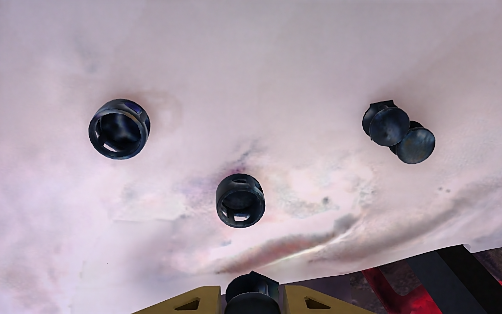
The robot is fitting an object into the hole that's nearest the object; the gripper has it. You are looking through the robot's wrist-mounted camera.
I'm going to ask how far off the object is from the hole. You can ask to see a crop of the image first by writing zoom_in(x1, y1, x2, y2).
zoom_in(110, 104, 320, 314)
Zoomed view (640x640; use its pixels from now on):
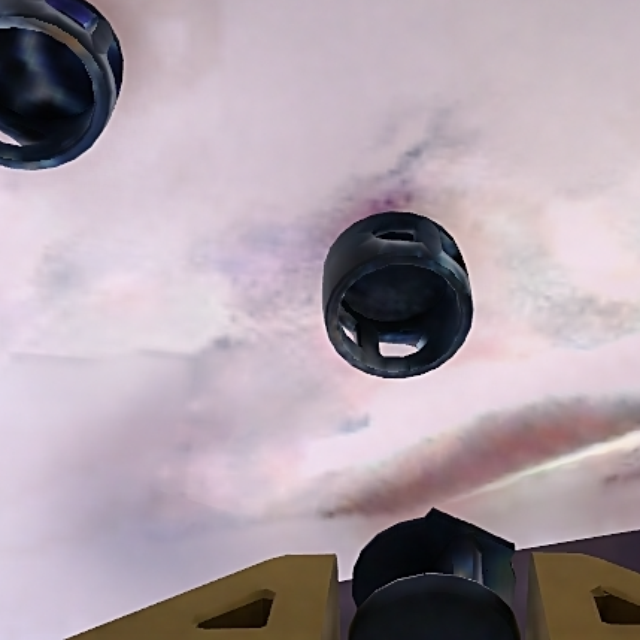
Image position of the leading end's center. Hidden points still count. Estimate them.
(433, 579)
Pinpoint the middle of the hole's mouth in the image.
(399, 319)
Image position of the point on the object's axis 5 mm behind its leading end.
(434, 627)
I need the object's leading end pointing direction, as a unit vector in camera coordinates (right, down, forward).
[0.00, -0.41, 0.91]
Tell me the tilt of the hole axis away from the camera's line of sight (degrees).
34
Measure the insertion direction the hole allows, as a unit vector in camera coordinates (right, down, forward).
[-0.10, -0.43, 0.90]
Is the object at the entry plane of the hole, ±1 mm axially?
No
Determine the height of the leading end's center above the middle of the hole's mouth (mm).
35
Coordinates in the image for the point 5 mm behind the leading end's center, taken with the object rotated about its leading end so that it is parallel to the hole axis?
(440, 628)
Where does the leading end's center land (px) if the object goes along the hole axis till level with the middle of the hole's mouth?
(400, 332)
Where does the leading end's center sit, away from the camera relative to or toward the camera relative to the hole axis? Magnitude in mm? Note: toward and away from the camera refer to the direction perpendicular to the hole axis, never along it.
2 mm away
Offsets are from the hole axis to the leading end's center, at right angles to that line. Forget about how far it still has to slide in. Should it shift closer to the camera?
Yes
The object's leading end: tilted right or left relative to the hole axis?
Right
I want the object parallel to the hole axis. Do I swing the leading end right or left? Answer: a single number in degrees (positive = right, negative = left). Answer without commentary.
-5
